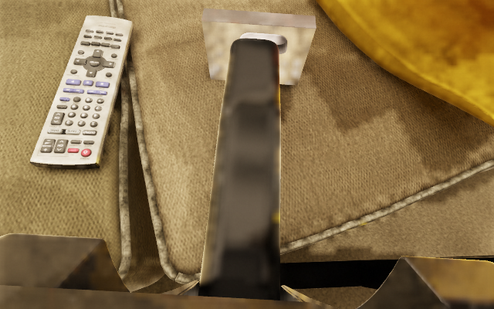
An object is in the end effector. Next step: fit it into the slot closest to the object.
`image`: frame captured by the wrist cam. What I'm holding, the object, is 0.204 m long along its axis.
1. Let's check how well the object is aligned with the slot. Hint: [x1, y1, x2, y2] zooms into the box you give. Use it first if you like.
[150, 0, 390, 240]
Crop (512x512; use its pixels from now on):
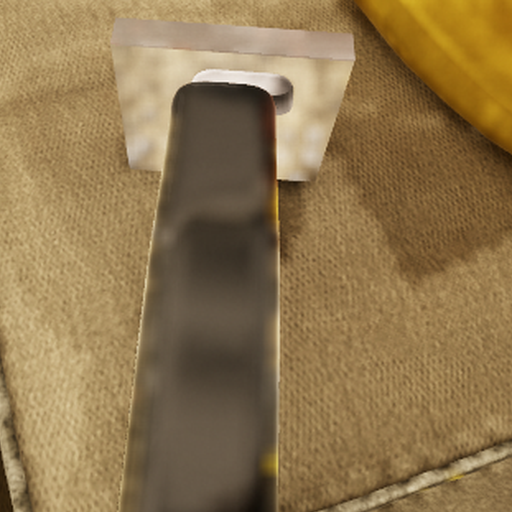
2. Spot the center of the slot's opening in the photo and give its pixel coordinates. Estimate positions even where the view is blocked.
[241, 94]
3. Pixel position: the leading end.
[224, 96]
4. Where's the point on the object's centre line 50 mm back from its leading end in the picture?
[218, 199]
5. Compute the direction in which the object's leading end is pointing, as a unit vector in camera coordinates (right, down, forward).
[0.06, -0.93, 0.35]
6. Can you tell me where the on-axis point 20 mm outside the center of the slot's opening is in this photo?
[239, 129]
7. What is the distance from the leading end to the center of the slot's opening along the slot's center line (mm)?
5.4 mm
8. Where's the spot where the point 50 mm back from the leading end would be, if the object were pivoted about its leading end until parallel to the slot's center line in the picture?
[218, 192]
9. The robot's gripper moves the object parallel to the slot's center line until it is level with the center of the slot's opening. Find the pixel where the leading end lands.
[225, 87]
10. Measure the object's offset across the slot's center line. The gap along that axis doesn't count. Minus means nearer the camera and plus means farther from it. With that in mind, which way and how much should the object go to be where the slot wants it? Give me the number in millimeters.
+3.2 mm
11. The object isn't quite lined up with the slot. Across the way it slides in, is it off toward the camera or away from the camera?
toward
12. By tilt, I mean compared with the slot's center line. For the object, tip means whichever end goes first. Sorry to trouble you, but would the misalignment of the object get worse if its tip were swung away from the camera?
No
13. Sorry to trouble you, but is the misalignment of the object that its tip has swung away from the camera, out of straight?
No
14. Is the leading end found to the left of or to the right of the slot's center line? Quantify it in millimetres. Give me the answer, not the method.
Left, 7.0 mm
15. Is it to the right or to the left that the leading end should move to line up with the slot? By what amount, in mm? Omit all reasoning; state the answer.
Right, 7.0 mm
